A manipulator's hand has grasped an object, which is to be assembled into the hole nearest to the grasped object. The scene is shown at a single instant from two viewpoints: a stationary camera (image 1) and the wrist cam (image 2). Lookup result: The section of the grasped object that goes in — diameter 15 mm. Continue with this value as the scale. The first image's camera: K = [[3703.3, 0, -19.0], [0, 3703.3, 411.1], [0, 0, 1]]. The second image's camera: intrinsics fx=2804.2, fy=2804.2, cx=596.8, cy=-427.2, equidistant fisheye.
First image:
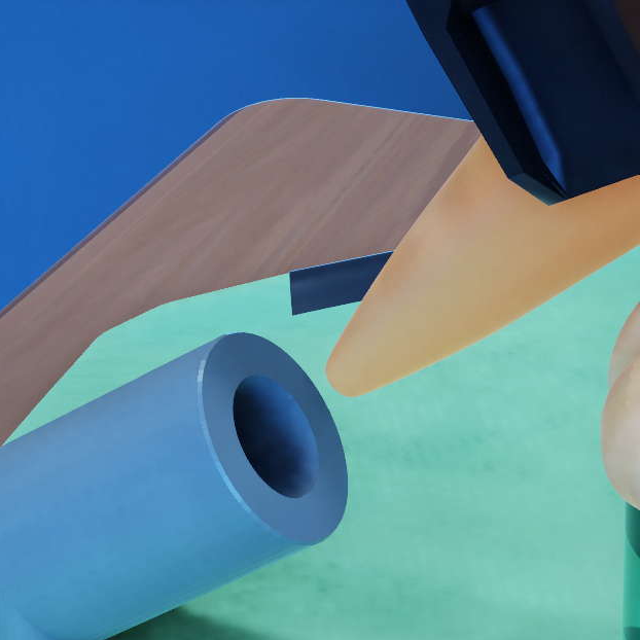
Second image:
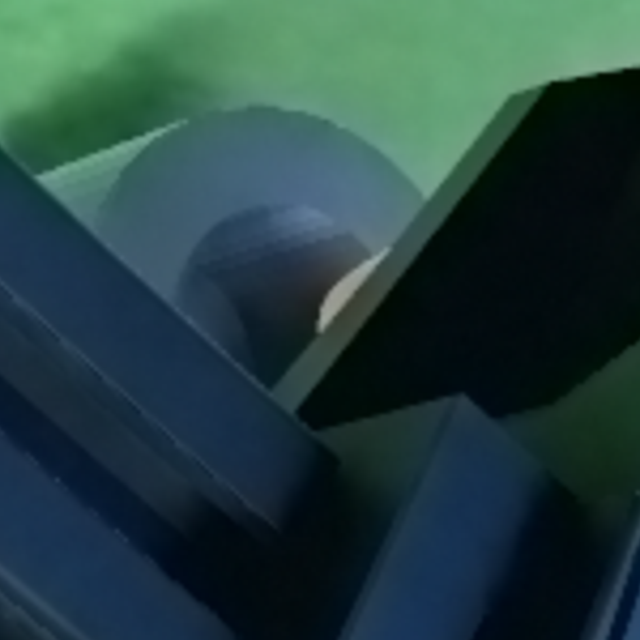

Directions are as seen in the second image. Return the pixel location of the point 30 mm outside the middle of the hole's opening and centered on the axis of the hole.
(593, 259)

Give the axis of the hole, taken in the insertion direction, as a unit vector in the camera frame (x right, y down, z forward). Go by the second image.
[-0.64, 0.35, 0.68]

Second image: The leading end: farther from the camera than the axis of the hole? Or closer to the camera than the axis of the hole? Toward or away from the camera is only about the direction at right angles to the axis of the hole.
closer

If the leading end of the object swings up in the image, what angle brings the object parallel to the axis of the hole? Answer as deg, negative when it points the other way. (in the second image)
-8

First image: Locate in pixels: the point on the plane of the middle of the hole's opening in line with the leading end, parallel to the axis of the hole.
(272, 414)

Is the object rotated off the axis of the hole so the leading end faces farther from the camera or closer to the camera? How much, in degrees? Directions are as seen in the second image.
farther, 10°

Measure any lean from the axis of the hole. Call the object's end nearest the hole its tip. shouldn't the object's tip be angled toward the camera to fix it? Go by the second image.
yes

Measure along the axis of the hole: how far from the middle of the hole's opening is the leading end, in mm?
11.4 mm

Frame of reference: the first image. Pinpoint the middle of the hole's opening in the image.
(276, 436)

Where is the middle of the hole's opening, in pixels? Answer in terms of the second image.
(292, 340)

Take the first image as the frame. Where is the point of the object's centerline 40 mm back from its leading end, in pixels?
(537, 210)

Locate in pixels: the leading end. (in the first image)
(337, 383)

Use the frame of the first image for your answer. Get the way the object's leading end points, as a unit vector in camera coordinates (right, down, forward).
[-0.59, 0.55, 0.59]

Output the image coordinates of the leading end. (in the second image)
(355, 326)

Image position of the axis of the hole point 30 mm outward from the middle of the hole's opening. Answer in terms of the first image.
(449, 354)

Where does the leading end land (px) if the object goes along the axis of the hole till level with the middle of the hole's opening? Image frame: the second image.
(251, 353)

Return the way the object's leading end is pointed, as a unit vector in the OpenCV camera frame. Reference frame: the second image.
[-0.54, 0.21, 0.82]
